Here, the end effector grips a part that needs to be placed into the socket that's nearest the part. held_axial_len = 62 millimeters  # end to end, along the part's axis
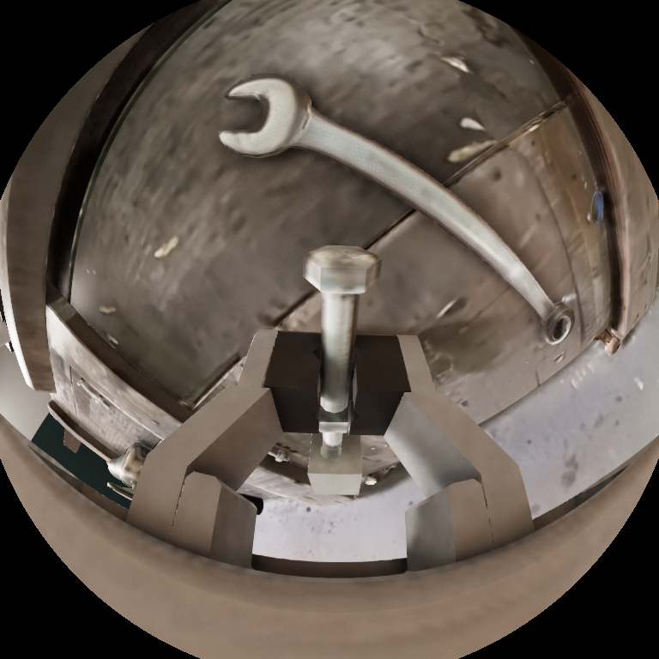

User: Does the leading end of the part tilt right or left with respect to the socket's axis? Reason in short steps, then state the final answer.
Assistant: Leading end at [332, 443]
50 mm back along its center line: [338, 311]
If it were straight, that would be at [322, 312]
The difference has a component of 16.4 px right
At about 5.15 px/mm, that's 16.4 / 5.15 = 3.2 mm
Its tail end leans asin(3.2 / 50) = 4° that way, so its leading end points left
Answer: Left
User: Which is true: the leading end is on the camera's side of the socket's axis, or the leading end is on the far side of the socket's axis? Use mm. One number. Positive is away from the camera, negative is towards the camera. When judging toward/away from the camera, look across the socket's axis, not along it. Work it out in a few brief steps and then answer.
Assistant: Leading end at [332, 443], socket at [331, 450]
Gap along the axis ≈ 3.6 mm
Pushed straight in, it lands at [332, 448]
Its miss has a component of 2.0 px away from the camera
Scale that way ≈ 2.48 px/mm
Offset = 2.0 / 2.48 = 0.8 mm
Answer: 0.8
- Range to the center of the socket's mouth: 8.7 cm
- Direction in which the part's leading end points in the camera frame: [-0.02, 0.83, 0.56]
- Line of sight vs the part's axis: 29°
